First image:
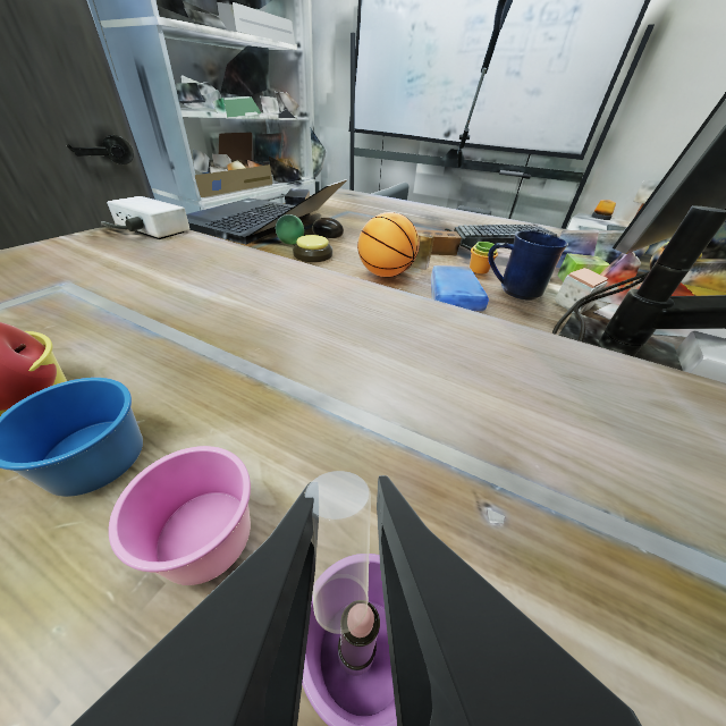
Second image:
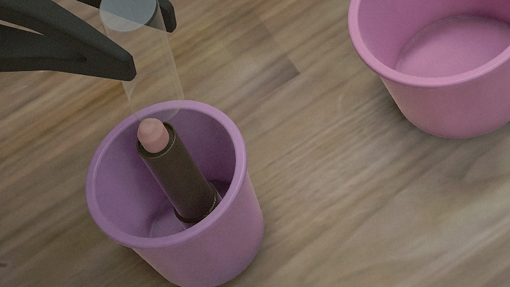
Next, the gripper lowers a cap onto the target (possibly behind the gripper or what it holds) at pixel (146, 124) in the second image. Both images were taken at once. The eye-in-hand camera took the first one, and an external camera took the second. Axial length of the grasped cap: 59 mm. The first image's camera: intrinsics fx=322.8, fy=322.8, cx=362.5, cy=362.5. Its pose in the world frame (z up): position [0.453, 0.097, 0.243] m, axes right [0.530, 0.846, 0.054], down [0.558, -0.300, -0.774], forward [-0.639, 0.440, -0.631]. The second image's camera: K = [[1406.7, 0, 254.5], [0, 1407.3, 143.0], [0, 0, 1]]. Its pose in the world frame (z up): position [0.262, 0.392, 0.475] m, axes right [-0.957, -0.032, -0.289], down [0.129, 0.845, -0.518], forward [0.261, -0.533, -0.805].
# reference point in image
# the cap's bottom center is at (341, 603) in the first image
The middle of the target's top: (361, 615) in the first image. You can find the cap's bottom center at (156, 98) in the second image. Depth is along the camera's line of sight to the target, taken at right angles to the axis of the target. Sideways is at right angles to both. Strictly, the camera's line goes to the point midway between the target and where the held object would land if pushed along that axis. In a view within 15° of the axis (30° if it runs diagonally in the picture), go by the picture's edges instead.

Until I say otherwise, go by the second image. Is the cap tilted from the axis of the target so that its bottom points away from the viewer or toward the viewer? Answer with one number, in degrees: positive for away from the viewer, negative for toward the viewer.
11
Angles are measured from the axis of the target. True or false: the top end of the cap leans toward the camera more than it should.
True
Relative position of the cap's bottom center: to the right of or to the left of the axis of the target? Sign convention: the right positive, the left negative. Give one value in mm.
8.0
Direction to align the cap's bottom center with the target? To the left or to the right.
left
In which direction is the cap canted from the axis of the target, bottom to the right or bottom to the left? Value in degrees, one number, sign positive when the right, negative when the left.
-7
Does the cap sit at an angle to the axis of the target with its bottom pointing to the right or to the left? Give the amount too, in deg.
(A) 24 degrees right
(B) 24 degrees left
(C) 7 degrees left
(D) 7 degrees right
C
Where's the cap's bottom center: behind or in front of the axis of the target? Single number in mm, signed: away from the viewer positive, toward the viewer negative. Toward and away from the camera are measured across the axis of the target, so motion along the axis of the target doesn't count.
2.0
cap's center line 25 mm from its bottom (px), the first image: (340, 563)
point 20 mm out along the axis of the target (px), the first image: (364, 599)
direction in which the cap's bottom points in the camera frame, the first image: [-0.03, 0.89, 0.45]
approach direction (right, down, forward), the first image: [-0.05, 0.77, 0.63]
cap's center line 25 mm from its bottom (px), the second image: (145, 63)
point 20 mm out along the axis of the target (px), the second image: (126, 94)
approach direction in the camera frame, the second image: [0.29, 0.52, 0.80]
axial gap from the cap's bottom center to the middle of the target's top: 6.6 mm
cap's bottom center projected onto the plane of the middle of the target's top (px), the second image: (163, 109)
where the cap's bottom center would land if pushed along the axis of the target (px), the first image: (340, 609)
